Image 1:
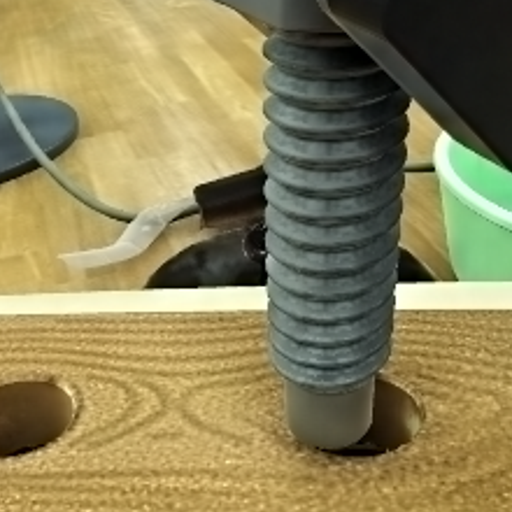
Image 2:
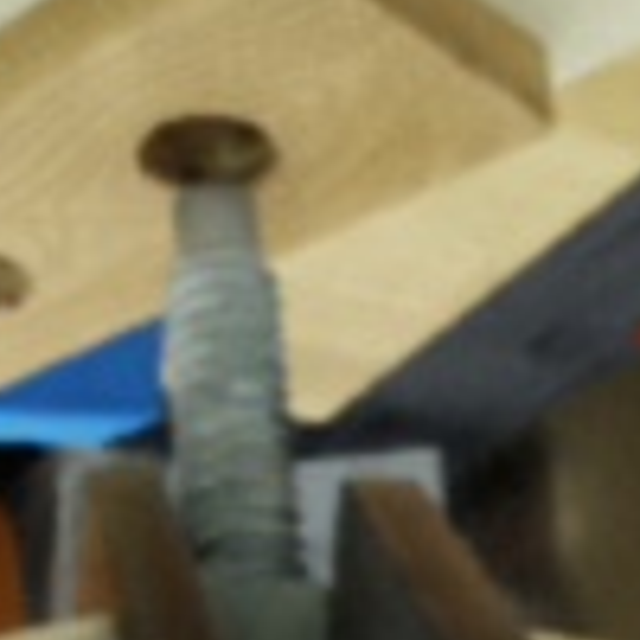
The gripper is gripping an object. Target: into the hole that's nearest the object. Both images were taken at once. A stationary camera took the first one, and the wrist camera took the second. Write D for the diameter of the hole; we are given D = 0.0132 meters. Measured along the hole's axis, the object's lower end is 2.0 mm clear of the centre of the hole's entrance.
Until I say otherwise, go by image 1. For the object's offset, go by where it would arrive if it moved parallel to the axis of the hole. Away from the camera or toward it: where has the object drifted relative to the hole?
Toward it
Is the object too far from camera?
No
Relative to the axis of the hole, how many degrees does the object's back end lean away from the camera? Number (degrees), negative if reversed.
-4.9
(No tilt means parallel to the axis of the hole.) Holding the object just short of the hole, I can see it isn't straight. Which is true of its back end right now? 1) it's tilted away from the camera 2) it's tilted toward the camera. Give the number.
2
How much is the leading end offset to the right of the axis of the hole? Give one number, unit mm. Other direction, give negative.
-2.9
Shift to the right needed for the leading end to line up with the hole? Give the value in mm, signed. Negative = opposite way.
2.9
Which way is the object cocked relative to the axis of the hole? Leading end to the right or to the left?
Left
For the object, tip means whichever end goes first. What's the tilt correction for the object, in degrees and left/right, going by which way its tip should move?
1.8° right
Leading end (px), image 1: (328, 420)
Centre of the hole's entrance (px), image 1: (357, 411)
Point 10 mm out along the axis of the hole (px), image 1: (357, 330)
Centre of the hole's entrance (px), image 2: (207, 156)
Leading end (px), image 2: (213, 200)
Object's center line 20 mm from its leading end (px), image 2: (228, 382)
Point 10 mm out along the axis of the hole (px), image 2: (205, 242)
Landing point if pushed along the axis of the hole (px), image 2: (213, 183)
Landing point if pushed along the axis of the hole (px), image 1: (328, 436)
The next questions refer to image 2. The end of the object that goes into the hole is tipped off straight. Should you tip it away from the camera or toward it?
away
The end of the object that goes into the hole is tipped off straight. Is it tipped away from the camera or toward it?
toward
